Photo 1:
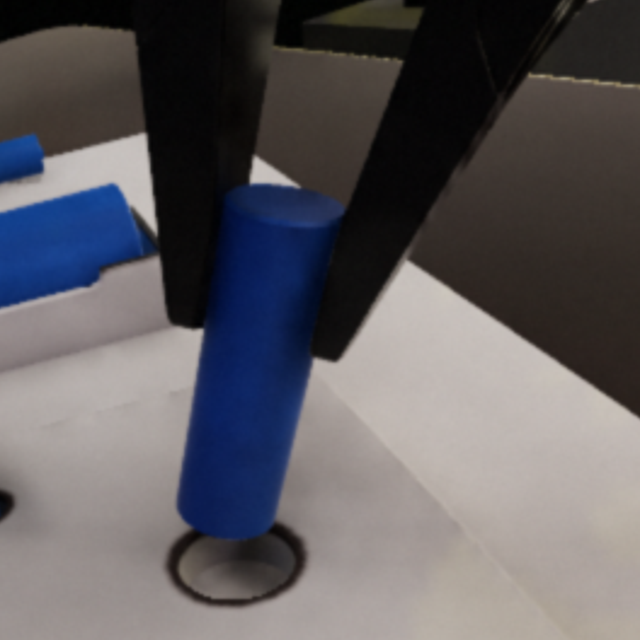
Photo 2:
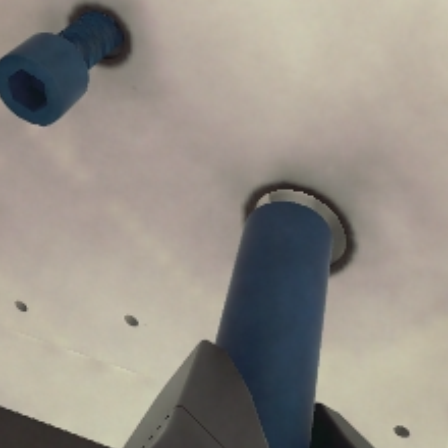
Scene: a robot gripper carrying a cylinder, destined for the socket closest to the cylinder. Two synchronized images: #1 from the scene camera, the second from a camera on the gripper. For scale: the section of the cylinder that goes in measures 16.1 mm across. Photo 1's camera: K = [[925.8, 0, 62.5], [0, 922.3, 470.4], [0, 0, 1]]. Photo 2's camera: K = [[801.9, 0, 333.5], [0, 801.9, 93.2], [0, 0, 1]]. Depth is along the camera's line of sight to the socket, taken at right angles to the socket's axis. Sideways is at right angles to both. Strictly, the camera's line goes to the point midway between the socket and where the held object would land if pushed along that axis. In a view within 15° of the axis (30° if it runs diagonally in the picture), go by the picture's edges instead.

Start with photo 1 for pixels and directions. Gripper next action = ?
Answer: Swing the cylinder's rear end 14.6° to the left, pivoting on its leading end. Shift the cylinder 0.7 mm to the right and 4.5 mm nearer to the camera. Then slide it straight in.
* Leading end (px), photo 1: (225, 511)
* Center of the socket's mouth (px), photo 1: (235, 558)
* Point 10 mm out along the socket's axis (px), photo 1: (229, 508)
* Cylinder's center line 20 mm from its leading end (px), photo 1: (246, 400)
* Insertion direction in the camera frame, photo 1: [0.20, 0.81, 0.55]
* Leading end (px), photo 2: (288, 234)
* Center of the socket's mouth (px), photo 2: (297, 231)
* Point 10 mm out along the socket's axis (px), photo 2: (276, 268)
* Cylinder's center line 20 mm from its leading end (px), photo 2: (271, 327)
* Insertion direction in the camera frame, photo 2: [0.32, -0.48, 0.82]
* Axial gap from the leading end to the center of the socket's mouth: 6.1 mm
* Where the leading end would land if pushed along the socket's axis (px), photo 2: (301, 212)
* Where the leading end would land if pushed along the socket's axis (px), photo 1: (228, 540)
